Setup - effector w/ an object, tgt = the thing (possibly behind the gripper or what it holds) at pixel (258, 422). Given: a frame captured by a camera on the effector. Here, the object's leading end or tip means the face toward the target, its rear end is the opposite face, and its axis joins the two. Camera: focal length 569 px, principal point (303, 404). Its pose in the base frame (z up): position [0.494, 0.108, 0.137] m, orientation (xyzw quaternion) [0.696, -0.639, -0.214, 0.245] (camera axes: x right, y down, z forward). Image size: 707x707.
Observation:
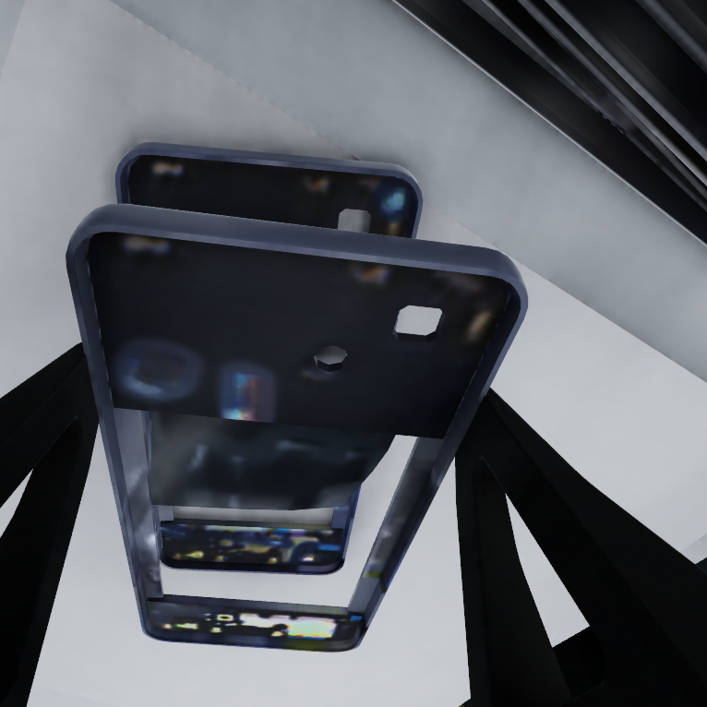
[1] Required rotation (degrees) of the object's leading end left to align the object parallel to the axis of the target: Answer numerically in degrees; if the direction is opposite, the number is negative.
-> 1

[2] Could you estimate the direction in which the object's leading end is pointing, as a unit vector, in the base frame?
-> [0.15, -0.02, -0.99]

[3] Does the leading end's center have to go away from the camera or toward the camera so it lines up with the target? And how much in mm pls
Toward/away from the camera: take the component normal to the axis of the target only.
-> Away, 5.4 mm

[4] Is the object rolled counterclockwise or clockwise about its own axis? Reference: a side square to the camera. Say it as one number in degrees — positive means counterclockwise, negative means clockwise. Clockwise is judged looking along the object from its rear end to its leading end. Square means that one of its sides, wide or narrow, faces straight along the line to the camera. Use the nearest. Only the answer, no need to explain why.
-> -2

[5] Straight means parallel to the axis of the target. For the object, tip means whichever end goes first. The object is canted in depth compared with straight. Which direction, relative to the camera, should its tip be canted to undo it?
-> Away from the camera

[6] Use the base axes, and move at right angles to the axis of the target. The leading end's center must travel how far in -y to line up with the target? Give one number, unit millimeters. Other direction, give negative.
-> -4.7

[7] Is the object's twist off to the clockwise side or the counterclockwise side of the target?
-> clockwise

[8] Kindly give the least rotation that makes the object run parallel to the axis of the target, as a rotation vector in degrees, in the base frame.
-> [1, 8, 0]

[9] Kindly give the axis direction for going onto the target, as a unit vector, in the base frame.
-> [0.00, 0.00, -1.00]

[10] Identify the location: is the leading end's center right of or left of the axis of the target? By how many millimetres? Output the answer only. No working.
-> Right, 4.7 mm

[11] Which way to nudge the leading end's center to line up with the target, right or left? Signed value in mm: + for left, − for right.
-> 4.7

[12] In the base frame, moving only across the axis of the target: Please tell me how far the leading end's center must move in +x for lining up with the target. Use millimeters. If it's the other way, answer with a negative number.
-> -5.4
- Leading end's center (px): (270, 504)
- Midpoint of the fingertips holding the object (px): (287, 385)
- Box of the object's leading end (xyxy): [68, 194, 535, 635]
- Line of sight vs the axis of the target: 40°
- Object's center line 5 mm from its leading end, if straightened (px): (269, 518)
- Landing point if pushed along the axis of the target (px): (273, 410)
